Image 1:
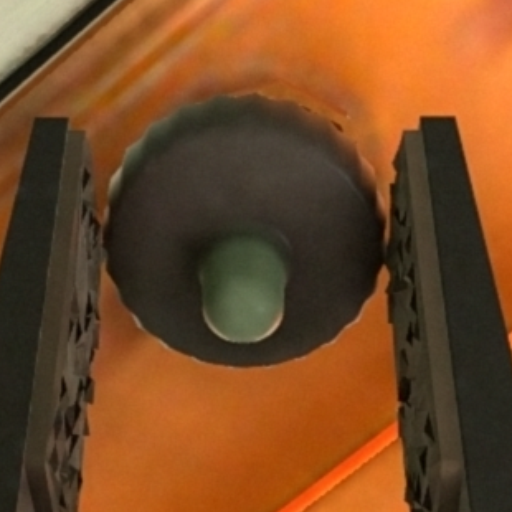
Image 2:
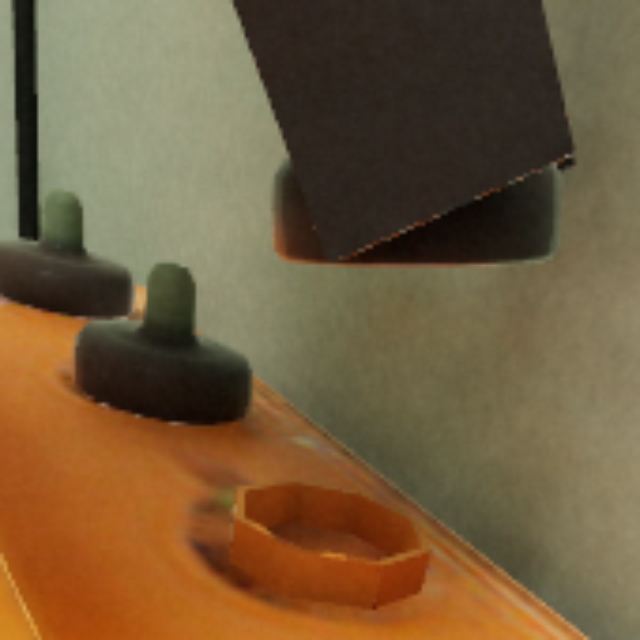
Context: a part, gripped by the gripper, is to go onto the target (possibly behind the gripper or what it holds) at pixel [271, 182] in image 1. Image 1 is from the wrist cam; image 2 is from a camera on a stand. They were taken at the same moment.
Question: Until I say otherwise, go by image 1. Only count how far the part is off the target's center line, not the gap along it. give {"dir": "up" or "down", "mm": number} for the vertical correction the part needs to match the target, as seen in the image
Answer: {"dir": "down", "mm": 3.4}
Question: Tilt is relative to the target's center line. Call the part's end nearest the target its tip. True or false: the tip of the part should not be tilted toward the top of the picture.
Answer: True
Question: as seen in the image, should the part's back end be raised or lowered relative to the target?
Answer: it should be raised.
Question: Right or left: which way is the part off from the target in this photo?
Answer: It's off to the left.
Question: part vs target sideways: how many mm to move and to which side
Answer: 4.1 mm, right
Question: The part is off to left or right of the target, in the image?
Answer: Left
